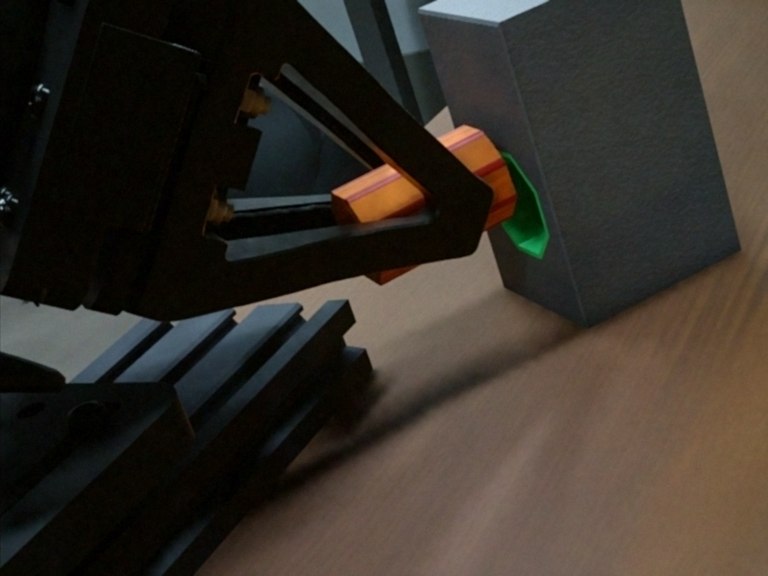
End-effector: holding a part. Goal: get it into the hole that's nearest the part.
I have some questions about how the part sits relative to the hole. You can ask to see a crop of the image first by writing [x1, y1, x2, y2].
[330, 0, 680, 350]
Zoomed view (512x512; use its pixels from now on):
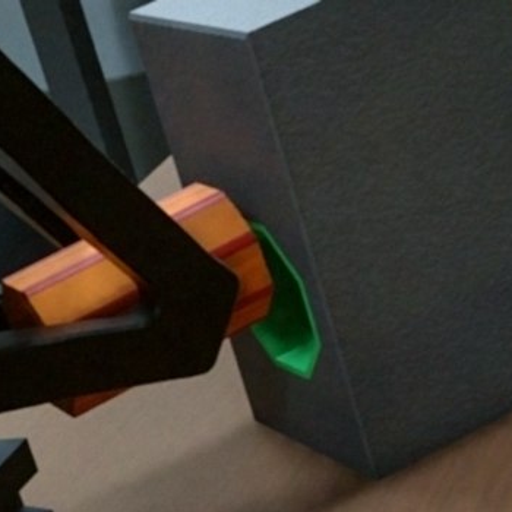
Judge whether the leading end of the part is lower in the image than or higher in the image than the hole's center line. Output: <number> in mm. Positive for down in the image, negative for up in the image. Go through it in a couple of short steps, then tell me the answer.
Leading end at [232, 249], hole at [269, 297]
Gap along the axis ≈ 4.8 mm
Pushed straight in, it lands at [259, 237]
Its miss has a component of 58.3 px up in the image
Scale that way ≈ 6.6 px/mm
Offset = 58.3 / 6.6 = 8.8 mm
Final answer: -8.8
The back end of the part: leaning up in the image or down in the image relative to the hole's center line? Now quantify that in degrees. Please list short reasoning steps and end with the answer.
Leading end at [232, 249]
20 mm back along its center line: [118, 308]
If it were straight, that would be at [117, 303]
The difference has a component of 4.4 px down in the image
At about 6.81 px/mm, that's 4.4 / 6.81 = 0.6 mm
Its back end leans asin(0.6 / 20) = 2° that way, so its leading end points up in the image
Final answer: down, 2°
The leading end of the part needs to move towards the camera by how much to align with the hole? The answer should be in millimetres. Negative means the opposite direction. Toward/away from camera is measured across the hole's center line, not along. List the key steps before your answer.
Leading end at [232, 249], hole at [269, 297]
Gap along the axis ≈ 4.8 mm
Pushed straight in, it lands at [259, 237]
Its miss has a component of 17.0 px towards the camera
Scale that way ≈ 2.53 px/mm
Offset = 17.0 / 2.53 = 6.7 mm
Final answer: -6.7
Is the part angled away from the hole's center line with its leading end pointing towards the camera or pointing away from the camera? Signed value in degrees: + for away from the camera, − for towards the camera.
-1
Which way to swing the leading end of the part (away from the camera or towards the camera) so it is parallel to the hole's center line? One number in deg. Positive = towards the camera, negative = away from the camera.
-1
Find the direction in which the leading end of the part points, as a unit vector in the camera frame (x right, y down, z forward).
[0.86, -0.45, 0.25]
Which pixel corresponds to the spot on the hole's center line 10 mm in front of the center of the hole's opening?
[214, 323]
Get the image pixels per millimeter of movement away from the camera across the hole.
2.5
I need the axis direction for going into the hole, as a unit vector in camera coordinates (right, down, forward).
[0.86, -0.42, 0.28]
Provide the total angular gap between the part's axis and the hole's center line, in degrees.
2°
